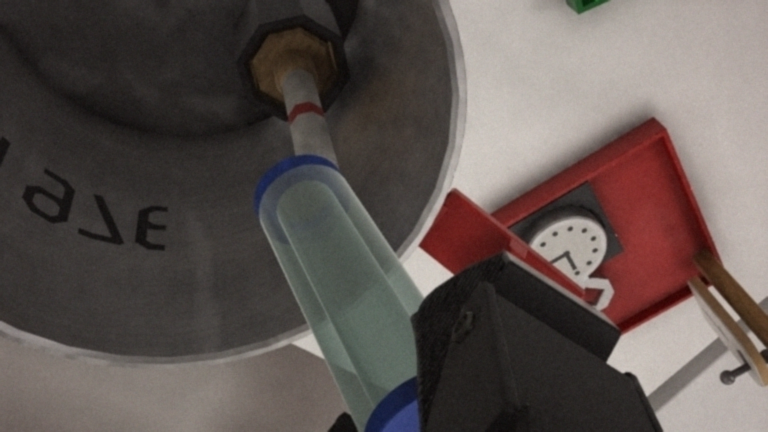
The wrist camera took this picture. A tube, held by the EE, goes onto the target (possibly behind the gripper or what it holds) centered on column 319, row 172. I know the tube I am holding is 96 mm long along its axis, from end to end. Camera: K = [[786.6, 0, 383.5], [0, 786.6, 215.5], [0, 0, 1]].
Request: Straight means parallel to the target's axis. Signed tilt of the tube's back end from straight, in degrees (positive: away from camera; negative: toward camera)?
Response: +3°
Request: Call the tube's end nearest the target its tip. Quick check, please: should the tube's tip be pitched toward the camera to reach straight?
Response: No
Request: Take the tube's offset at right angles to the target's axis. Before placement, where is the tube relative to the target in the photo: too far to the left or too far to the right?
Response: It's too far to the left.
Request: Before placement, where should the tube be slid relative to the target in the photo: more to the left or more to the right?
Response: It should be slid more to the right.
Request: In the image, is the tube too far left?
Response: Yes
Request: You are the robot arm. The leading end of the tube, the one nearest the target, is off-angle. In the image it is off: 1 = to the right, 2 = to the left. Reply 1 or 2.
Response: 2
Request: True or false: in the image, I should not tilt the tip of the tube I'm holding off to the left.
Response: True
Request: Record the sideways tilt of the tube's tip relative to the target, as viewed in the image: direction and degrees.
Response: Left, 11°
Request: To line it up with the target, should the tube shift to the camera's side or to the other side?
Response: the camera's side
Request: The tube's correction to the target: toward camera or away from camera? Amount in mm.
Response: Toward camera, 1.0 mm.
